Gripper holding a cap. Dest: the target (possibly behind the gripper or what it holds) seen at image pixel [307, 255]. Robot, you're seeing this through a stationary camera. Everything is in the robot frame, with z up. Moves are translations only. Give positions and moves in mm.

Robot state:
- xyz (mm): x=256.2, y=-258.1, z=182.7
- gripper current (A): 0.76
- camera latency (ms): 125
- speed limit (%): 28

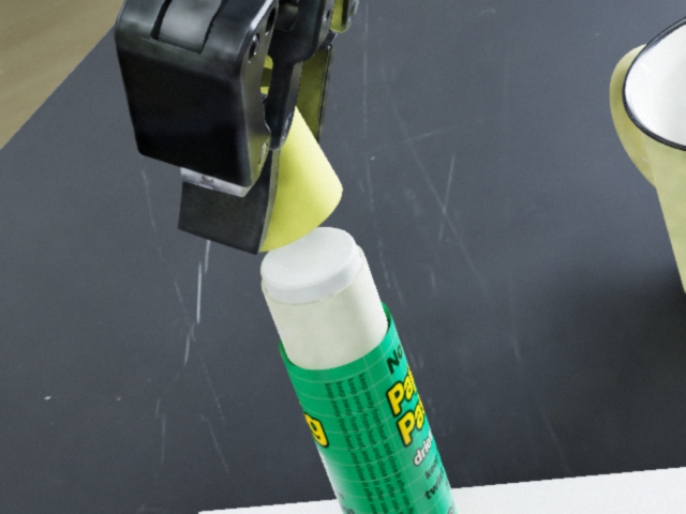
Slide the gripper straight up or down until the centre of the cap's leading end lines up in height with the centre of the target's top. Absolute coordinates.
x=256.2, y=-258.1, z=175.7
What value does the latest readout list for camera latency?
125 ms
